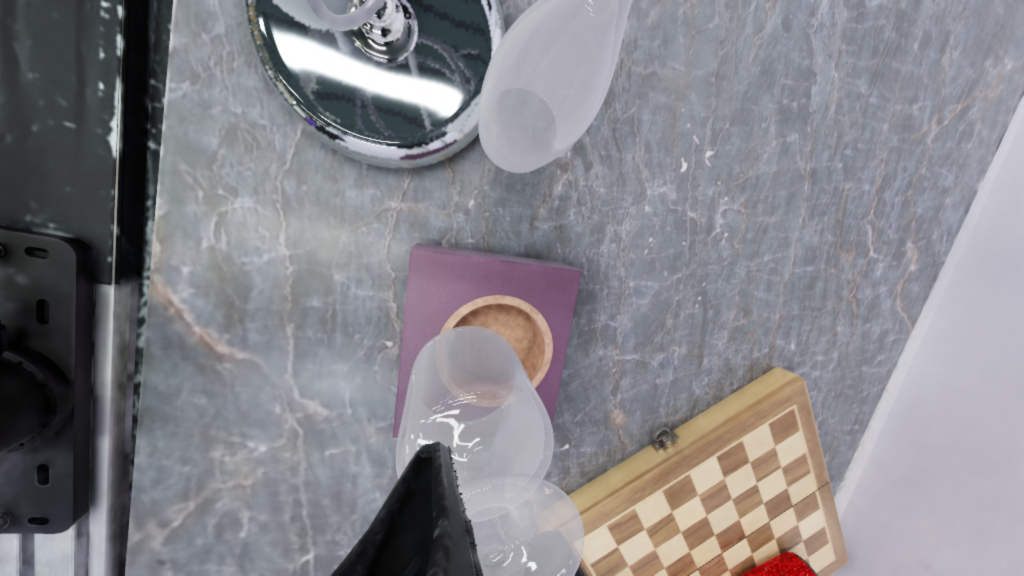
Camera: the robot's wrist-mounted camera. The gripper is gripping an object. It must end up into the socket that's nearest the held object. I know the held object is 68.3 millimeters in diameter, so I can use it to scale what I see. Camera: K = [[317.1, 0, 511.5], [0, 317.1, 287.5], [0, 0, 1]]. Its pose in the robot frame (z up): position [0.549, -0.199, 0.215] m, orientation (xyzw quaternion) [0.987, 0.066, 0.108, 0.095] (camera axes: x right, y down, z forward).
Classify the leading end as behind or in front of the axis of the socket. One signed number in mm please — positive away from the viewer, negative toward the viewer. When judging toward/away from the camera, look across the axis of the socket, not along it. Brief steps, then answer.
Leading end at (467, 376), socket at (496, 353)
Gap along the axis ≈ 13.6 mm
Pushed straight in, it lands at (466, 367)
Its miss has a component of 5.2 px away from the viewer
Scale that way ≈ 1.36 px/mm
Offset = 5.2 / 1.36 = 3.8 mm
=> 3.8
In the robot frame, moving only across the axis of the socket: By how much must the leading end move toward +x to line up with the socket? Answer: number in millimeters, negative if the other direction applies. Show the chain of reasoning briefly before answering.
Move to the right ≈ 21.9 mm, along [0.93, 0.36, 0.00]
Move away from the viewer ≈ -3.8 mm, along [0.36, -0.93, 0.00]
x: 21.9 × 0.93 + -3.8 × 0.36 = 19.0 mm
=> 19.0
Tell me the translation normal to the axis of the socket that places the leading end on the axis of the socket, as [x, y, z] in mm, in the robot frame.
[19.1, 11.4, 0.0]
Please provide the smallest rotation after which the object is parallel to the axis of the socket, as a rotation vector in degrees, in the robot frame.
[-1, -1, 0]
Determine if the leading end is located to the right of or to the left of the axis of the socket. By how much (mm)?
21.9 mm left
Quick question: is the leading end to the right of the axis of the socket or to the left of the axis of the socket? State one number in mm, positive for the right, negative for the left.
-21.9
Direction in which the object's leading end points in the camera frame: [-0.21, -0.22, 0.95]
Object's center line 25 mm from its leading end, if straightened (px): (470, 397)
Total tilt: 1°
